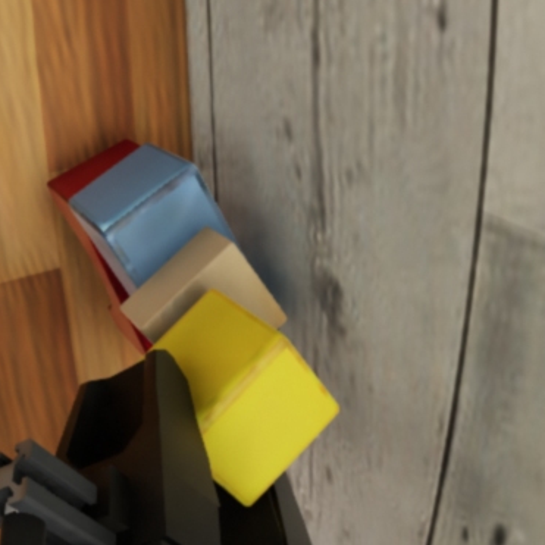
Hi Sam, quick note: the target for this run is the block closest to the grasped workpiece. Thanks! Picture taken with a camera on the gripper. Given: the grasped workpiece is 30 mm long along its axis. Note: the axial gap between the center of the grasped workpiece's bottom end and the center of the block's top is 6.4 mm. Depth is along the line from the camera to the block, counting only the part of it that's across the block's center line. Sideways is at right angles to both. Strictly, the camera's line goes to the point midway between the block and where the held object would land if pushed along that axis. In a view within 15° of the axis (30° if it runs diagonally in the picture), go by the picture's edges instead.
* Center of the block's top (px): (219, 324)
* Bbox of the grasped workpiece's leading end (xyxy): [114, 283, 269, 442]
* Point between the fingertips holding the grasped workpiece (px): (185, 417)
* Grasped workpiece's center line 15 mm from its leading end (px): (230, 397)
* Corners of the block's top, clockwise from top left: (139, 330), (234, 240), (290, 319), (206, 401)
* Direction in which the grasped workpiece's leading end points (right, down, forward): [-0.53, -0.33, 0.78]
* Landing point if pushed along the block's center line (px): (183, 354)
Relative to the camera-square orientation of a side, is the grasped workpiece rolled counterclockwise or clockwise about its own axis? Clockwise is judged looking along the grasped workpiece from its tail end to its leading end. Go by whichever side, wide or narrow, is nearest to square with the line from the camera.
Clockwise
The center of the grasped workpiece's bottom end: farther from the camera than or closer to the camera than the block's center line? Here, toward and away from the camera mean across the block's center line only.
Closer
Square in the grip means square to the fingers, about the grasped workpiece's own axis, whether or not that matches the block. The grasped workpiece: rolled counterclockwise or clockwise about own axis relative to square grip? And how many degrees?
1 degree clockwise
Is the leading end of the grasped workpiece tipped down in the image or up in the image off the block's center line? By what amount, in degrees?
2 degrees down
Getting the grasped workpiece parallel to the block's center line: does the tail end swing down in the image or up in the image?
Down
